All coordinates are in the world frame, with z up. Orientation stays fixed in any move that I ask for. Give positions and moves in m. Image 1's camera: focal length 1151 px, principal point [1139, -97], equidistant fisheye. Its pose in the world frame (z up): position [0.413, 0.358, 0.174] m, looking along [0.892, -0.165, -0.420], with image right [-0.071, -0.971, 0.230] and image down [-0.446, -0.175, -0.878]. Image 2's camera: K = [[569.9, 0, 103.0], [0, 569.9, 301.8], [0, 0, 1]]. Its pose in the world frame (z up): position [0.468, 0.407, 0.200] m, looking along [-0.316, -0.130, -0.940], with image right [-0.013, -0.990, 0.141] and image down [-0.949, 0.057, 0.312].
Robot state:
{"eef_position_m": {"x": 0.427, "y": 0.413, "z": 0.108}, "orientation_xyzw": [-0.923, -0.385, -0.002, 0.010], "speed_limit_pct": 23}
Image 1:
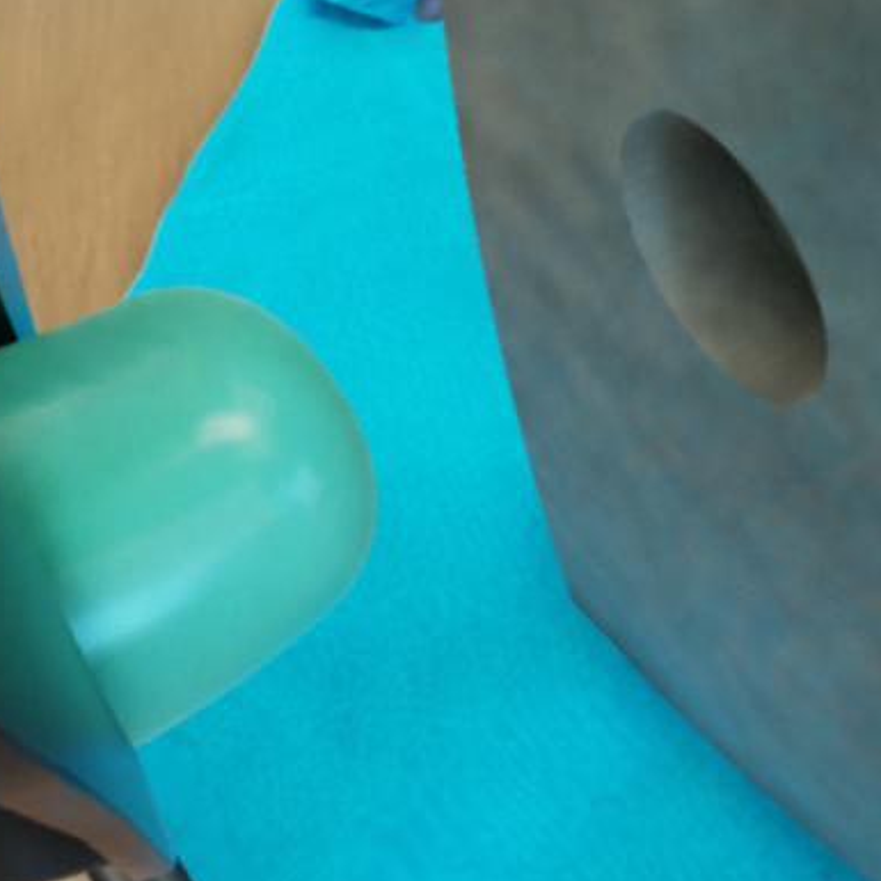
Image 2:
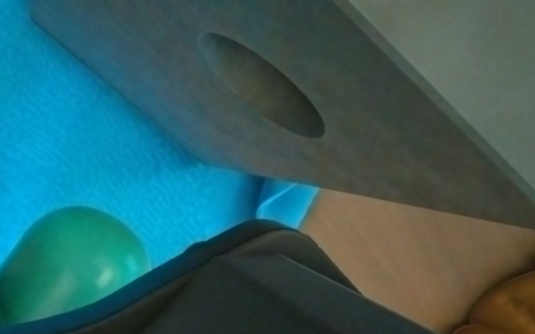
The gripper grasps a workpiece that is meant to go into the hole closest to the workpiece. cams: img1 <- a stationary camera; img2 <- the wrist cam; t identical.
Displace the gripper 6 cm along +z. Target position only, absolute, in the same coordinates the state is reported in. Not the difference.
{"x": 0.427, "y": 0.413, "z": 0.168}

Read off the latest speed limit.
23%
